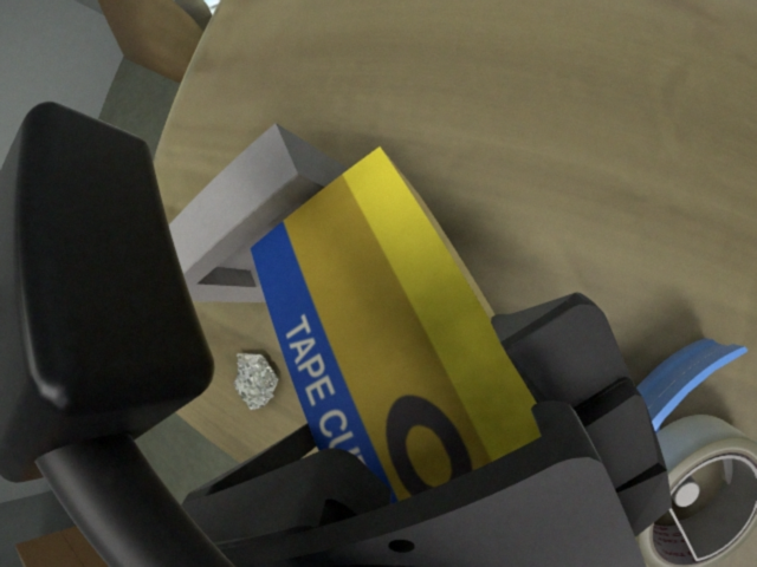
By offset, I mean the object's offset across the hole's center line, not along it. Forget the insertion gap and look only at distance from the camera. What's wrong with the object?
Too close to the camera.
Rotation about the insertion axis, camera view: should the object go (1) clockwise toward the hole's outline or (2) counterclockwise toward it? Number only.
2
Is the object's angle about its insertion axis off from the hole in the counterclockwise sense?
No.
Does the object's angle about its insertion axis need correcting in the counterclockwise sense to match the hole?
Yes.
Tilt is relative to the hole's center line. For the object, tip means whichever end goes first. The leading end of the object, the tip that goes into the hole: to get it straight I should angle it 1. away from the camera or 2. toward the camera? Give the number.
2
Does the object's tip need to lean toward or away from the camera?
It needs to lean toward the camera.
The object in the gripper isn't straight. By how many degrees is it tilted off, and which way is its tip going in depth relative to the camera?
13°, tip away from the camera
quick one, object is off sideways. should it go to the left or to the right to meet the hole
to the left
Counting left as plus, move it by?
42.7 mm
